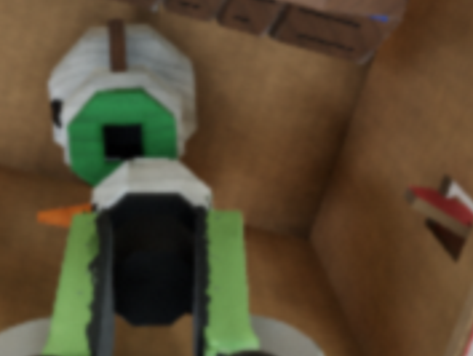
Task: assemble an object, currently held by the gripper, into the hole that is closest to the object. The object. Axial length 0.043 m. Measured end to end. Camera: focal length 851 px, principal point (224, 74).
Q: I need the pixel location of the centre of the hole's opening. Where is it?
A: (123, 145)
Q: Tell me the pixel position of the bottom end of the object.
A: (151, 167)
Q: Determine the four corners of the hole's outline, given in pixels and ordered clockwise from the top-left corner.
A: (98, 125), (143, 122), (147, 163), (102, 167)
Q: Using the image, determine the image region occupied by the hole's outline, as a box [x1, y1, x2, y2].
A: [98, 122, 147, 167]
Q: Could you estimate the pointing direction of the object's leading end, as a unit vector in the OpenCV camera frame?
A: [-0.08, -0.42, 0.91]
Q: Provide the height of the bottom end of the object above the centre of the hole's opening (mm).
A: 6.5 mm
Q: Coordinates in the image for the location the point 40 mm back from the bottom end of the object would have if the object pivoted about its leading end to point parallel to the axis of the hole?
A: (156, 248)
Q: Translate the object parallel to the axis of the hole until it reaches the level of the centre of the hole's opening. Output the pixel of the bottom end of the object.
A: (150, 157)
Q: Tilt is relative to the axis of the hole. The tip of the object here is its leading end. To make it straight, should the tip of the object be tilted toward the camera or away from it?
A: The tip should be tilted 9.5° away from the camera.
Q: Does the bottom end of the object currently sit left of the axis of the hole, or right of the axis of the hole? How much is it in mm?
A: Right, 6.2 mm
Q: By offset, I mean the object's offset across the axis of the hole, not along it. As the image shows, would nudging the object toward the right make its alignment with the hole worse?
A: Yes
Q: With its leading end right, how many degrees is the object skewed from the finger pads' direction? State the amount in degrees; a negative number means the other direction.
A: -1.6
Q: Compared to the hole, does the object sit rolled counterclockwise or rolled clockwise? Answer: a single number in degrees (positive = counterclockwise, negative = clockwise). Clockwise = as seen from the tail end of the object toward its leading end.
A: -4.8
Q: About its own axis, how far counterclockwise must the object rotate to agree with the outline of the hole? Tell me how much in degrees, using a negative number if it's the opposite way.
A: 4.8
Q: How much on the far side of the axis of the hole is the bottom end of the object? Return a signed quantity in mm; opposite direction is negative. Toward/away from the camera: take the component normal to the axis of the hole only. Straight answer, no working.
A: 3.3
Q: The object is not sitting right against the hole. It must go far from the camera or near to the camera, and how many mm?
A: Near to the camera, by 3.3 mm.
